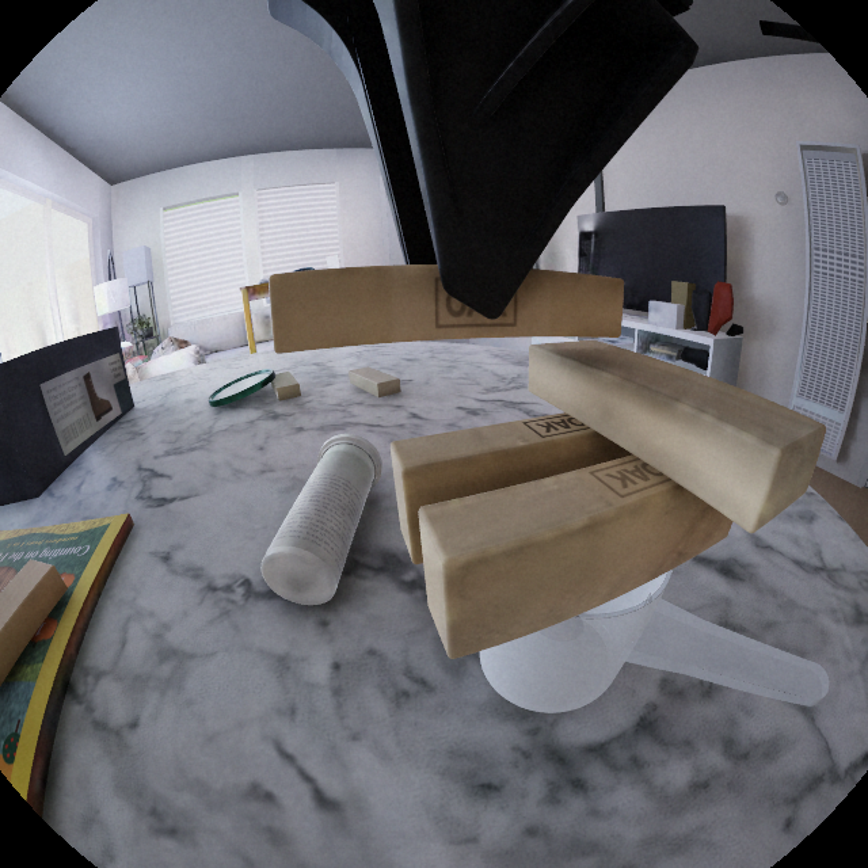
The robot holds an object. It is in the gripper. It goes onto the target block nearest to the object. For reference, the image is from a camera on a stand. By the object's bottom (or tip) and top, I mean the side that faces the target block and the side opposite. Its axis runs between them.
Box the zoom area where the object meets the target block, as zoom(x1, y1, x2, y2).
zoom(100, 150, 610, 660)
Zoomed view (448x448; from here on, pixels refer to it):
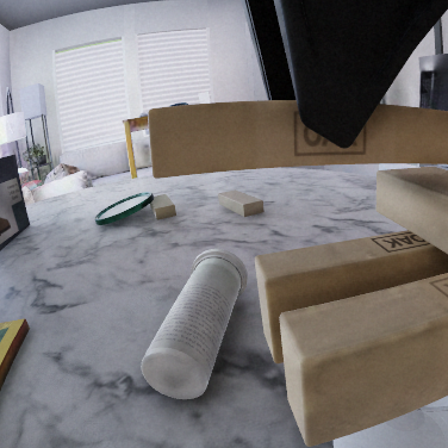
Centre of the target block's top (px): (346, 251)
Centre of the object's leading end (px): (312, 159)
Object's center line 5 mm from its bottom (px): (312, 139)
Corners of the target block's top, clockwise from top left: (252, 254), (404, 229), (435, 248), (264, 281)
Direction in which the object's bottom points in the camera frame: [0.02, 0.93, 0.37]
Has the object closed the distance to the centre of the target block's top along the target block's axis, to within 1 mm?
No
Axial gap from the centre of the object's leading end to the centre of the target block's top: 21.3 mm
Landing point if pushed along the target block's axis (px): (315, 237)
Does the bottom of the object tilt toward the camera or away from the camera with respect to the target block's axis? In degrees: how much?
Toward, 2 degrees
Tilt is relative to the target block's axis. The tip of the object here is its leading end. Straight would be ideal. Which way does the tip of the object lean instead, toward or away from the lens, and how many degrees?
Toward the lens, 2°
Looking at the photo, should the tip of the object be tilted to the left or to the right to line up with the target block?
To the right.
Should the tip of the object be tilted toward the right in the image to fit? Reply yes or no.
yes
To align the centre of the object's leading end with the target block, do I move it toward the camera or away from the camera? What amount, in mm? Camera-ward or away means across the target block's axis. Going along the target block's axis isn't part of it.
Toward, 9.2 mm
